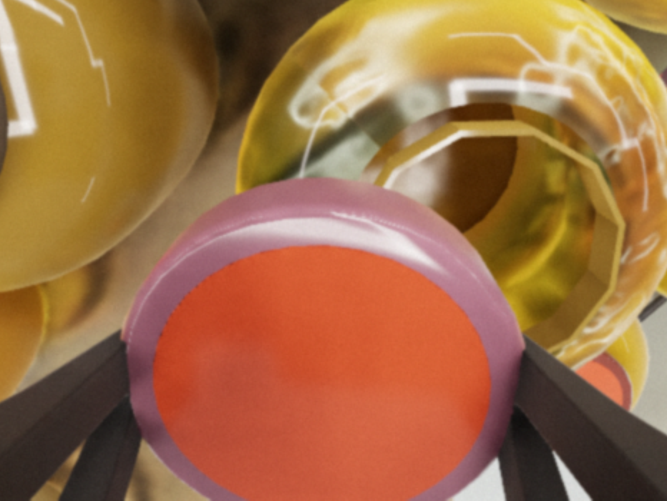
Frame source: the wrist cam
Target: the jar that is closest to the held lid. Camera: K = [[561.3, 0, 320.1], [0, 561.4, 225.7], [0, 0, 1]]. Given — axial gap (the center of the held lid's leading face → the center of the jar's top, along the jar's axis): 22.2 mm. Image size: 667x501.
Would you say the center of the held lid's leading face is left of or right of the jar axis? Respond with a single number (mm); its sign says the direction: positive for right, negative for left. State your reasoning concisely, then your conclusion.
Leading end at (323, 346), jar at (488, 260)
Gap along the axis ≈ 22.2 mm
Pushed straight on, it lands at (324, 297)
Its miss has a component of 167.5 px left
Scale that way ≈ 4.27 px/mm
Offset = 167.5 / 4.27 = 39.2 mm
=> -39.2

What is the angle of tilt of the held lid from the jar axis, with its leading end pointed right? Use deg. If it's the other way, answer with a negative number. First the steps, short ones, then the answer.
Leading end at (323, 346)
10 mm back along its center line: (321, 378)
If it were straight, that would be at (322, 375)
The difference has a component of 2.1 px left
At about 5.31 px/mm, that's 2.1 / 5.31 = 0.4 mm
Its tail end leans asin(0.4 / 10) = 2° that way, so its leading end points right
=> 2

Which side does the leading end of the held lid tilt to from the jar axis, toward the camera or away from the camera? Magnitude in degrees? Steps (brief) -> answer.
Leading end at (323, 346)
10 mm back along its center line: (321, 378)
If it were straight, that would be at (322, 375)
The difference has a component of 3.3 px away from the camera
At about 4.72 px/mm, that's 3.3 / 4.72 = 0.7 mm
Its tail end leans asin(0.7 / 10) = 4° that way, so its leading end points toward the camera
=> Toward, 4 degrees
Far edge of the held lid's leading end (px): (371, 474)
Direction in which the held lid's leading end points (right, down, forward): [0.04, -0.40, 0.92]
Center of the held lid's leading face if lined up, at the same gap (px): (518, 304)
